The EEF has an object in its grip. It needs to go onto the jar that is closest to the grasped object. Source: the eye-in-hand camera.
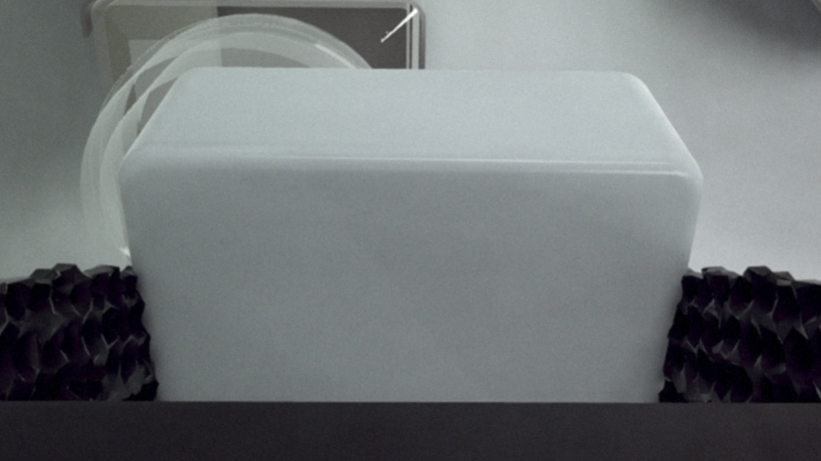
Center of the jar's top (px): (243, 206)
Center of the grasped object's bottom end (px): (408, 272)
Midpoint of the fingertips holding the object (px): (406, 319)
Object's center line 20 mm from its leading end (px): (407, 364)
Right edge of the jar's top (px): (401, 236)
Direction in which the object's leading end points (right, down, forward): [0.01, -0.49, 0.87]
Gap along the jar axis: 21.8 mm
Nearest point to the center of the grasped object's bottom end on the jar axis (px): (217, 273)
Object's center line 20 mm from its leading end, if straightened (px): (409, 356)
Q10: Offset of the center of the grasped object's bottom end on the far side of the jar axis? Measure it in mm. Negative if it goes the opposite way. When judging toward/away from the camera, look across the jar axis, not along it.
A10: -5.6
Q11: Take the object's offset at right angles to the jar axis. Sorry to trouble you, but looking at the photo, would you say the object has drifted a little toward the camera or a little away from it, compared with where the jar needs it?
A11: toward
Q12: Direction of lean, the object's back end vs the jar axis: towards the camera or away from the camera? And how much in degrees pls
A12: Away, 3.6°
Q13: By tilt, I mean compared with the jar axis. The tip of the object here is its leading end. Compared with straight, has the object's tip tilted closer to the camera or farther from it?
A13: Closer to the camera.
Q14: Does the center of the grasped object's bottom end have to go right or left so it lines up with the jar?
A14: Left
